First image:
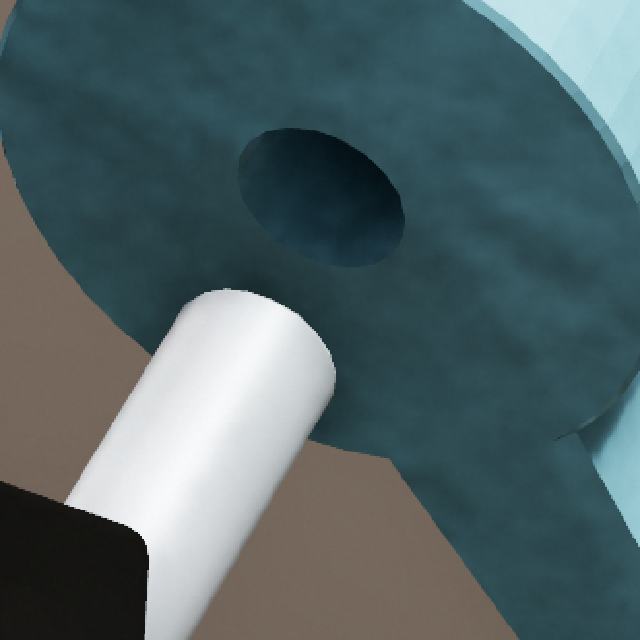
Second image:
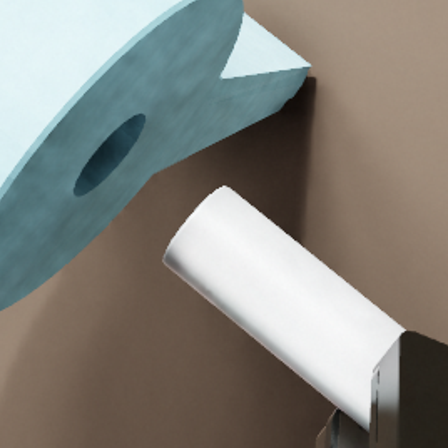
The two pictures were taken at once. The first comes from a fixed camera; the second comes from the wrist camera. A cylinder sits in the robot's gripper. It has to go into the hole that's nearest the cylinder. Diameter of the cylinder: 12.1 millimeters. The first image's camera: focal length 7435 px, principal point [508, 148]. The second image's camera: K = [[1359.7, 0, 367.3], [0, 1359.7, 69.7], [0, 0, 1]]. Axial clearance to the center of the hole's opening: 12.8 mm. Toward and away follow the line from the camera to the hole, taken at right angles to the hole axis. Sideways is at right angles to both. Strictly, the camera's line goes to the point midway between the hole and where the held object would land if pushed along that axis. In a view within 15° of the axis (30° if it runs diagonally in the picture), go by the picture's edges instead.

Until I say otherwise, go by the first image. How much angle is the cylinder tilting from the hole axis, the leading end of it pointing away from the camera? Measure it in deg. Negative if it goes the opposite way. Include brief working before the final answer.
If it were straight, the cylinder would be seen about 50° from end-on
It's seen about 50° from end-on
Its tail end leans 50 - 50 = 0°
Answer: 0
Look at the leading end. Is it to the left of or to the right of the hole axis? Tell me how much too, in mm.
1.8 mm right
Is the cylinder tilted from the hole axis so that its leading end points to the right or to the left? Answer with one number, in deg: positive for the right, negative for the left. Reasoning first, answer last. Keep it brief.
Leading end at [257, 351]
10 mm back along its center line: [200, 447]
If it were straight, that would be at [199, 446]
The difference has a component of 1.0 px to the right
At about 14.48 px/mm, that's 1.0 / 14.48 = 0.1 mm
Its tail end leans asin(0.1 / 10) = 1° that way, so its leading end points to the left
Answer: -1
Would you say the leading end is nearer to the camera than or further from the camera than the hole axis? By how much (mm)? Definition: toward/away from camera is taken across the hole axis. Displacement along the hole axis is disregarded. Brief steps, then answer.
The first image: leading end at [257, 351], hole at [320, 197]
The second image: leading end at [194, 223], hole at [110, 155]
Let g be the gap along the axis, d the offset away from the first image's camera, and s the offset to the right in the first image
s ≈ 1.8 mm
In the first image it looks 11.5 mm out along the axis: 0.75 g + 0.66 d = 11.5
In the second image it looks 13.2 mm out along the axis: 0.97 g + 0.22 d + 0.13 s = 13.2
Solving: g = 12.7 mm, d = 3.0 mm
Answer: 3.0 mm further
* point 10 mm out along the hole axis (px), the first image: [264, 289]
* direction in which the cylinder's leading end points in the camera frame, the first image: [0.37, -0.65, 0.67]
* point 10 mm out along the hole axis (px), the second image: [172, 206]
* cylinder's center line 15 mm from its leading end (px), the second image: [288, 300]
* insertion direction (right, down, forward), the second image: [-0.78, -0.61, 0.14]
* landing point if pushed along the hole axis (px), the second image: [115, 158]
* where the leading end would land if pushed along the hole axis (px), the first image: [328, 233]
